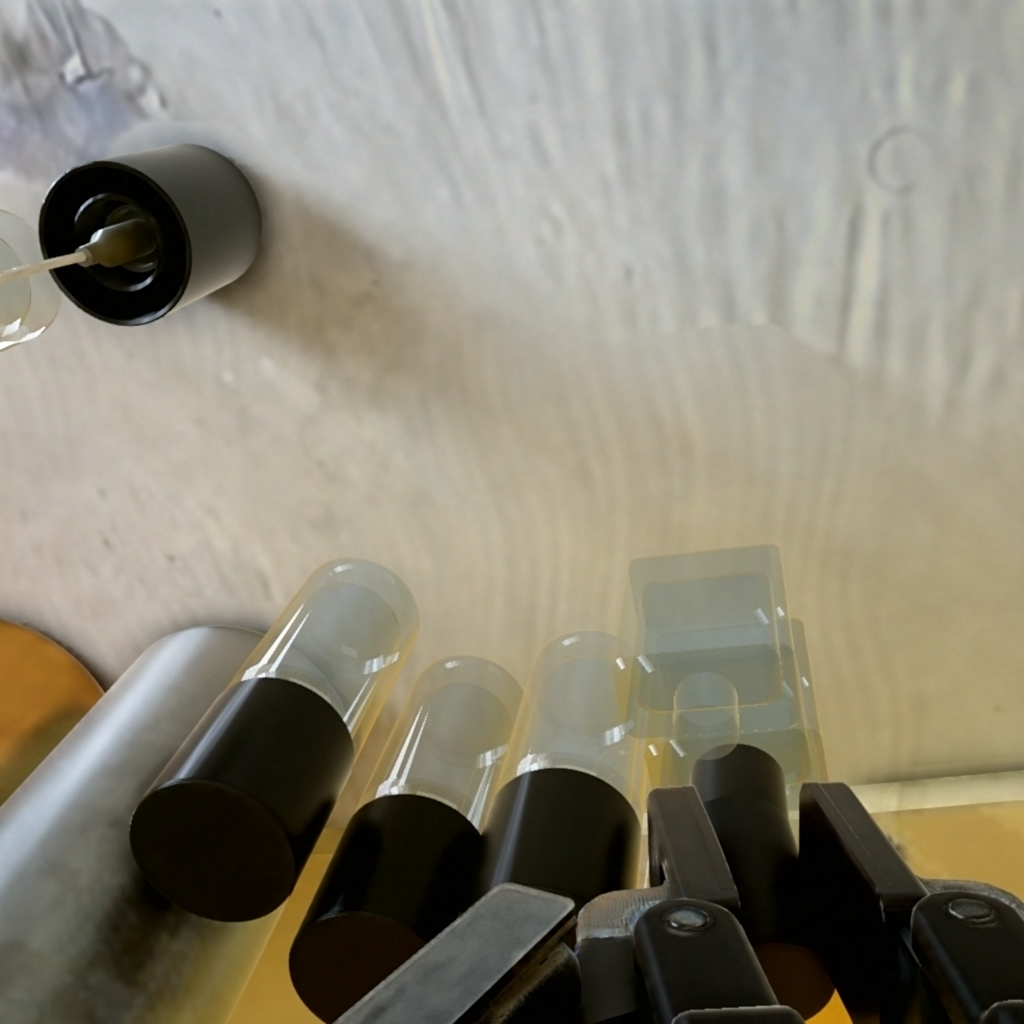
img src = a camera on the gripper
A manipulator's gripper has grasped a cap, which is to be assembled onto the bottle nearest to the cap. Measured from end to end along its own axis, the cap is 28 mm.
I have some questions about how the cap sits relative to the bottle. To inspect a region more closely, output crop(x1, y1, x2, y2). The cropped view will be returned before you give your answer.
crop(450, 544, 930, 1024)
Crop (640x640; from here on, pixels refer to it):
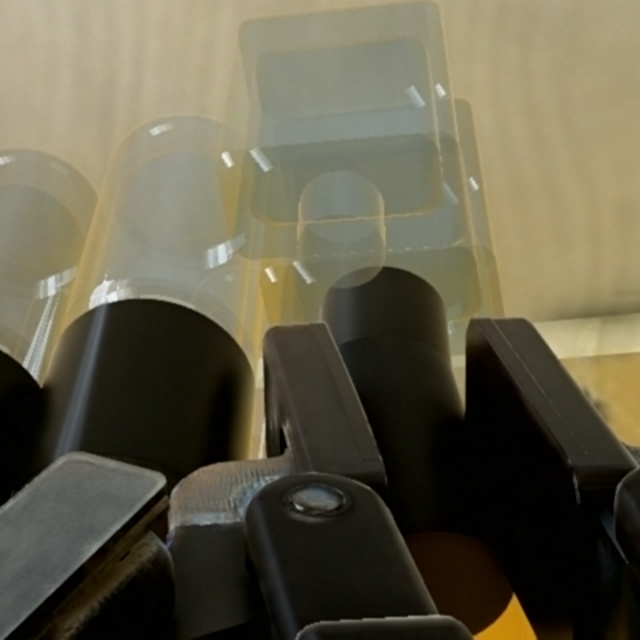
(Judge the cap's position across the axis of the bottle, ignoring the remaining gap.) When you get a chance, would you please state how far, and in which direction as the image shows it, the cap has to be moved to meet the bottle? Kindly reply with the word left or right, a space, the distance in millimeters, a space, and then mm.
left 4.3 mm
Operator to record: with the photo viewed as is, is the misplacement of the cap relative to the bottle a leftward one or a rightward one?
Rightward
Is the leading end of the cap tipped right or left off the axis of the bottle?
left
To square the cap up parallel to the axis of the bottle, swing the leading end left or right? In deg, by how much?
right, 10 deg
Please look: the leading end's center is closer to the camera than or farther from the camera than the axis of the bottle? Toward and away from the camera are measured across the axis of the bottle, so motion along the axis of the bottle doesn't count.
closer
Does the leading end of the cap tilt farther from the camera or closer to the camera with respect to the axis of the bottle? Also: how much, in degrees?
closer, 7 deg
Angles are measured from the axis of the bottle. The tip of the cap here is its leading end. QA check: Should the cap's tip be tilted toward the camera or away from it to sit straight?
The tip should be tilted 7° away from the camera.
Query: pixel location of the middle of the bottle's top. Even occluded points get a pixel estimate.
x=340, y=251
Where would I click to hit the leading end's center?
x=375, y=395
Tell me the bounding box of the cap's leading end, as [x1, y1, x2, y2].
[295, 335, 455, 451]
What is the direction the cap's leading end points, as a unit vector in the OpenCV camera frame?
[-0.01, -0.49, 0.87]
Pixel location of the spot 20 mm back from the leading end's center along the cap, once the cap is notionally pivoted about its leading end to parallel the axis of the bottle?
x=377, y=518
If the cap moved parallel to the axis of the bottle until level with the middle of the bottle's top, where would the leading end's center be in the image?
x=372, y=237
